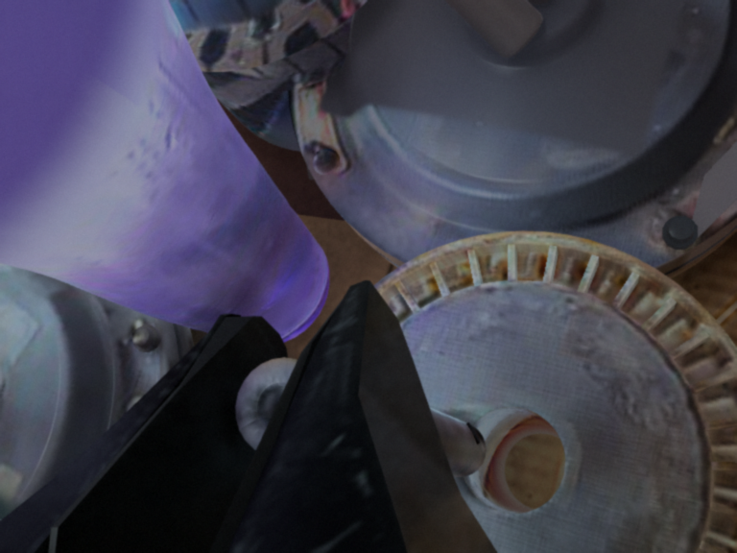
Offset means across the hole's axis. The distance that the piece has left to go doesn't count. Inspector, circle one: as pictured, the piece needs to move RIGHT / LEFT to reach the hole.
Right
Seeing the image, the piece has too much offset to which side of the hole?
The left
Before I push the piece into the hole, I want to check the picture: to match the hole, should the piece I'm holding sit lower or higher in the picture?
lower
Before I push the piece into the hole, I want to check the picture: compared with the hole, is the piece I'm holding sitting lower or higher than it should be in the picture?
higher
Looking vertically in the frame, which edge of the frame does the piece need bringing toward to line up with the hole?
The bottom edge
